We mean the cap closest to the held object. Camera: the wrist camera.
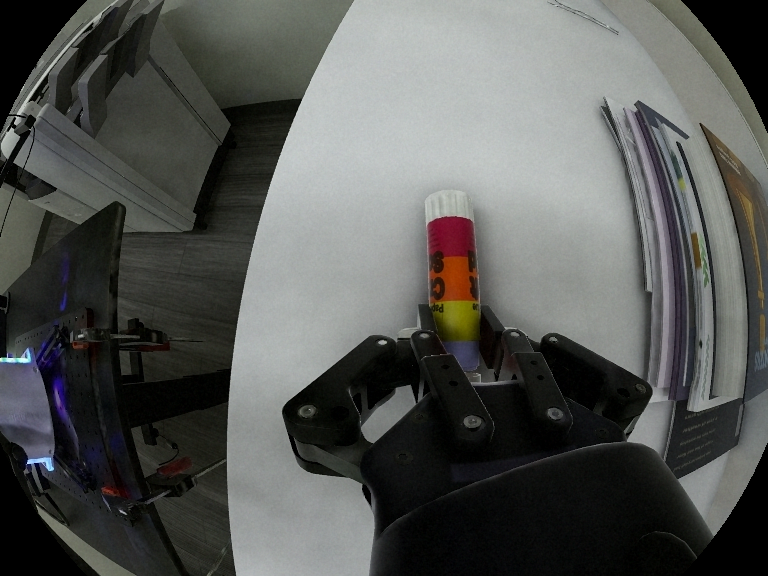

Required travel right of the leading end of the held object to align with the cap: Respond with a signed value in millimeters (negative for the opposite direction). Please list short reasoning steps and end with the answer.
Leading end at (455, 369), cap at (455, 375)
Gap along the axis ≈ 3.3 mm
Pushed straight in, it lands at (455, 375)
Its miss has a component of 0.1 px left
Scale that way ≈ 1.77 px/mm
Offset = 0.1 / 1.77 = 0.1 mm
Answer: 0.1
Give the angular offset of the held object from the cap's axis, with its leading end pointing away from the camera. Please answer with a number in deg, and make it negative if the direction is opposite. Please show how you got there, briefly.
If it were straight, the held object would be seen about 85° from end-on
It's seen about 84° from end-on
Its back end leans 85 - 84 = 1° towards the camera, so its leading end points away from the camera
Answer: 1
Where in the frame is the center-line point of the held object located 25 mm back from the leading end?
(455, 325)
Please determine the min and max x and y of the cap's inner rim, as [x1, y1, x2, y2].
[431, 372, 479, 377]
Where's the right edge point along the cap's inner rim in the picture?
(479, 374)
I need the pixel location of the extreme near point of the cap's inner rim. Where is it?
(455, 377)
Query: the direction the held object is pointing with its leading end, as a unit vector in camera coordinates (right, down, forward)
[-0.01, 0.98, -0.19]
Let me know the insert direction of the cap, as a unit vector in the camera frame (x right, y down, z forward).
[-0.01, 0.98, -0.19]
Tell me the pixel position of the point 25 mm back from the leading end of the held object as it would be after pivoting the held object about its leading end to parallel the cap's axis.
(455, 325)
